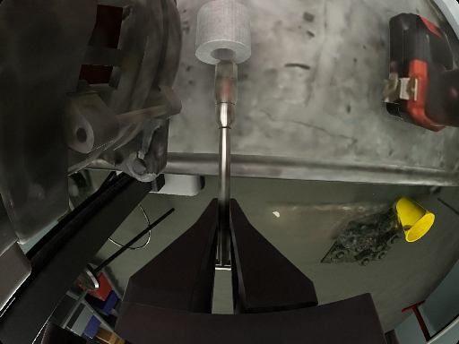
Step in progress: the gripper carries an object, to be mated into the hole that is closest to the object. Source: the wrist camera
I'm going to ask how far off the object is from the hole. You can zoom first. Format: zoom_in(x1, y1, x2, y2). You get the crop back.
zoom_in(170, 30, 280, 140)
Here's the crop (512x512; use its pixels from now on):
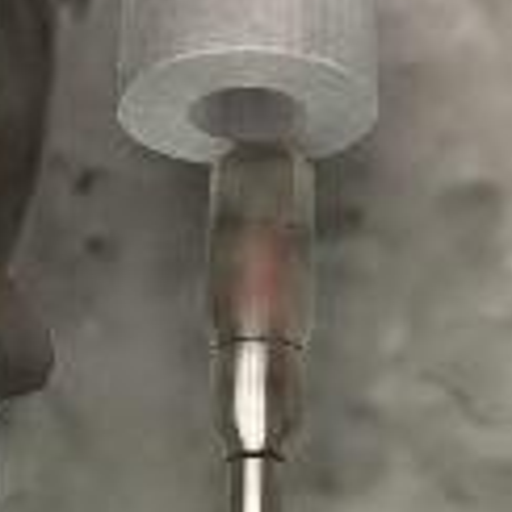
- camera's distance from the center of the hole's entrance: 12.7 cm

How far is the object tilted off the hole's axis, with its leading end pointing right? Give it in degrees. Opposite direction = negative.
1
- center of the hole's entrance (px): x=246, y=115
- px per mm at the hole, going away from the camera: 3.4
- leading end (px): x=262, y=169
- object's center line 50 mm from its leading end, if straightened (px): x=261, y=502
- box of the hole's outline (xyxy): [185, 86, 307, 140]
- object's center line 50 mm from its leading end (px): x=255, y=494
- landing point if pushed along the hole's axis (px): x=262, y=160

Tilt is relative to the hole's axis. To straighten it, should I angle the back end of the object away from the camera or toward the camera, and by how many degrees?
Away from the camera, 8 degrees

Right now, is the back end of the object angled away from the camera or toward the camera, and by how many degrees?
Toward the camera, 8 degrees
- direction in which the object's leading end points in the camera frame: [0.01, -1.00, 0.03]

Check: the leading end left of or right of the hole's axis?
right

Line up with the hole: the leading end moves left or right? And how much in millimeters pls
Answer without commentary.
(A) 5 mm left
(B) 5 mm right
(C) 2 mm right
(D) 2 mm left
D

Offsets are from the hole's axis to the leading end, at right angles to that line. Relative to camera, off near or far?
Far
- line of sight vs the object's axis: 57°
